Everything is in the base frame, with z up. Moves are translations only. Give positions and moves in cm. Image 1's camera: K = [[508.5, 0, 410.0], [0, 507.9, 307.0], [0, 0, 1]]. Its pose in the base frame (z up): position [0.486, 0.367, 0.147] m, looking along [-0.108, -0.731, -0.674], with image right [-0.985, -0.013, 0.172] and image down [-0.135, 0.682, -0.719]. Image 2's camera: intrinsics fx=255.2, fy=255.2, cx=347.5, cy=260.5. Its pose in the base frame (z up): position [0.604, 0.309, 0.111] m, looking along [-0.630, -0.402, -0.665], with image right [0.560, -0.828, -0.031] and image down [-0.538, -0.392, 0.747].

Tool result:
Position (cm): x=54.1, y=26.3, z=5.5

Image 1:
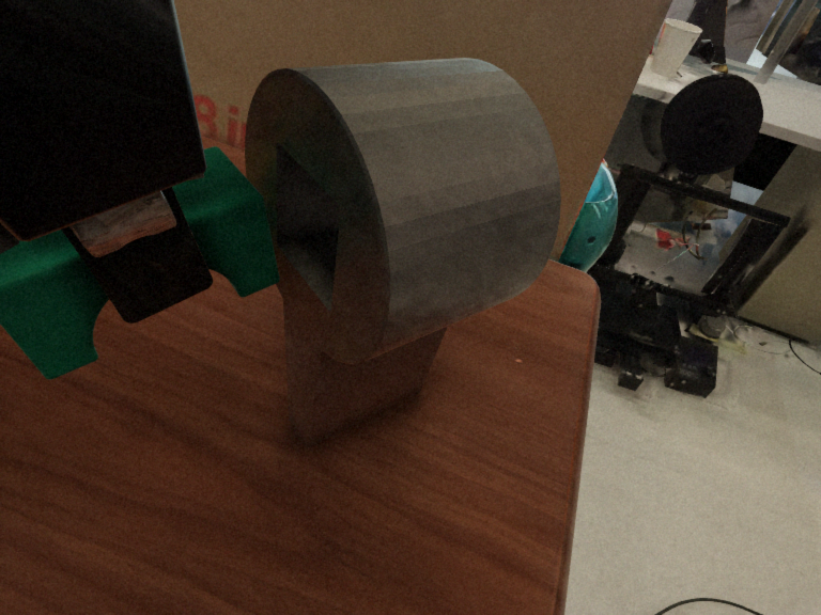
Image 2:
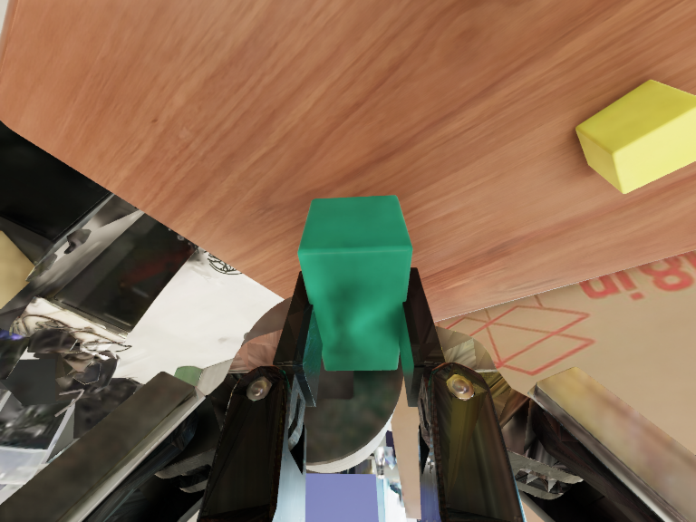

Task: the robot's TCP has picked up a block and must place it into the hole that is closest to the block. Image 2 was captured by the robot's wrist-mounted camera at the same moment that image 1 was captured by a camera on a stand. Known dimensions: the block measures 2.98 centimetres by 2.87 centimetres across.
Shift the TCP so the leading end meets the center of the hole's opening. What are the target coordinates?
x=52.5, y=27.4, z=6.1
